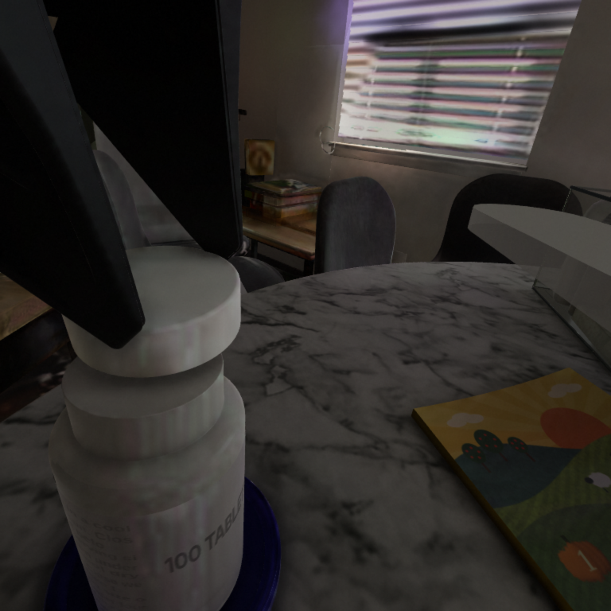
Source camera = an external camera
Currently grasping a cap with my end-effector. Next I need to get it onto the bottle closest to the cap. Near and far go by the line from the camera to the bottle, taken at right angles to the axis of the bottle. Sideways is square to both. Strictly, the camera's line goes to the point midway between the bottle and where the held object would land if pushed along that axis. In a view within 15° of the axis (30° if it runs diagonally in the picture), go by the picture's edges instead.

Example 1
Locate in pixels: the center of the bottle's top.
(147, 364)

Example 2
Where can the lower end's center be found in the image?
(161, 323)

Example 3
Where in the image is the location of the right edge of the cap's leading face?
(238, 309)

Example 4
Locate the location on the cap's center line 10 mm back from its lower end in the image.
(156, 295)

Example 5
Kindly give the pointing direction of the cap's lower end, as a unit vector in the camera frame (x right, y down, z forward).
[-0.07, 0.82, 0.56]

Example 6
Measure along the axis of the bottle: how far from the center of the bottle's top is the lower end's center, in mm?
5.4 mm

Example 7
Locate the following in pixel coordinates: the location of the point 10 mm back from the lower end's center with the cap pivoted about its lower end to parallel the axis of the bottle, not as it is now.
(158, 292)

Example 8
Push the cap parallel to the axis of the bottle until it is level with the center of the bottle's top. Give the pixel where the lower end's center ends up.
(163, 338)

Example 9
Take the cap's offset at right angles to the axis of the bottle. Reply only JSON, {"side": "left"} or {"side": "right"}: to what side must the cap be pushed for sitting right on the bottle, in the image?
{"side": "left"}

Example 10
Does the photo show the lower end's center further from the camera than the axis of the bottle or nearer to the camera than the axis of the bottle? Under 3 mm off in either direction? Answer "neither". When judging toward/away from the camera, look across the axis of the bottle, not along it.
Further

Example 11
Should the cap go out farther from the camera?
No

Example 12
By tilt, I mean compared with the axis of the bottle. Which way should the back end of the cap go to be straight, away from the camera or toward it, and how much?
Away from the camera, 6 degrees.

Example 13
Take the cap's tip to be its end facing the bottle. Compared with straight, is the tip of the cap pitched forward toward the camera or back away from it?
The tip is pitched back away from the camera.
